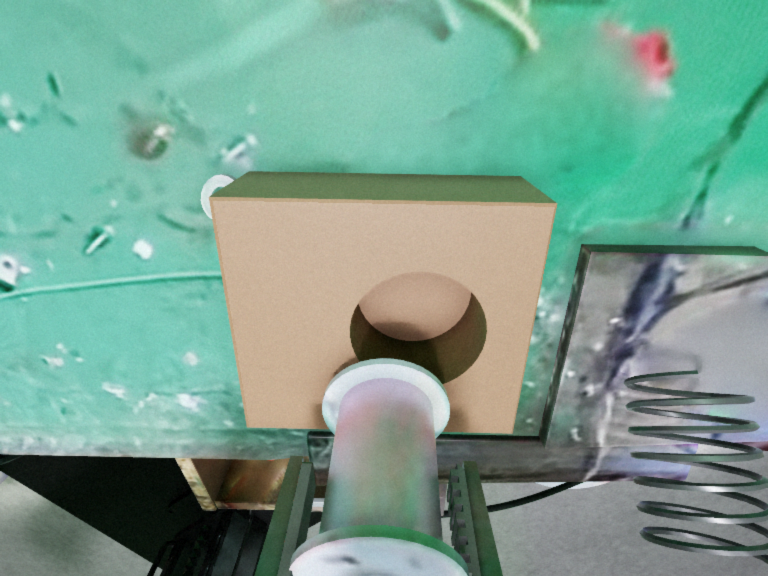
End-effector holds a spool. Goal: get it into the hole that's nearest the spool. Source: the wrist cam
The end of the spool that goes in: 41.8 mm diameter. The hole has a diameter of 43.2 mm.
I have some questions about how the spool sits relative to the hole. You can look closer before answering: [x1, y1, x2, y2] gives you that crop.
[80, 116, 540, 576]
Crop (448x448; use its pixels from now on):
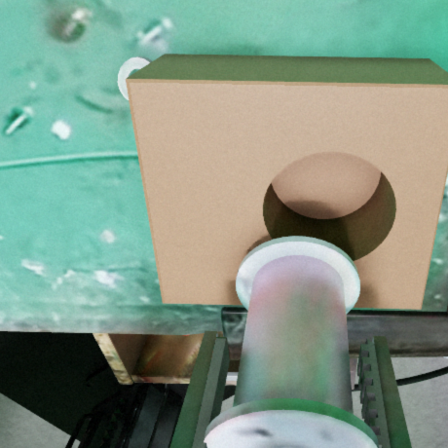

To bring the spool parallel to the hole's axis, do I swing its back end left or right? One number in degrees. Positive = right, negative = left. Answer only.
1

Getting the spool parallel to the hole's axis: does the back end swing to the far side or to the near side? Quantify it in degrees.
5° to the near side

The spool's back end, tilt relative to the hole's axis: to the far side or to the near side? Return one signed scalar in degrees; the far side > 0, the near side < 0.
5

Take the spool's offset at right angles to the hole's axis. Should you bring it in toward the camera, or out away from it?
In toward the camera

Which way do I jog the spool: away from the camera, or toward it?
toward

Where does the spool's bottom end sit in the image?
[297, 283]

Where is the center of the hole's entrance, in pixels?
[329, 212]

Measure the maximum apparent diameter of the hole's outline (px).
133

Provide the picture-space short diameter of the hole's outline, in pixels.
113

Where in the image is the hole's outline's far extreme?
[329, 265]

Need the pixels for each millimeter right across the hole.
3.1

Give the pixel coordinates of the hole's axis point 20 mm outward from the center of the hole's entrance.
[333, 250]

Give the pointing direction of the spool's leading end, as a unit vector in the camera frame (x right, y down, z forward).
[0.03, -0.52, 0.86]

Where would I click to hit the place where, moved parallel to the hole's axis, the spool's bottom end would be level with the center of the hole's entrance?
[298, 274]

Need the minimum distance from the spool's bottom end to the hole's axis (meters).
0.0275

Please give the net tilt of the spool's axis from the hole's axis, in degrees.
5
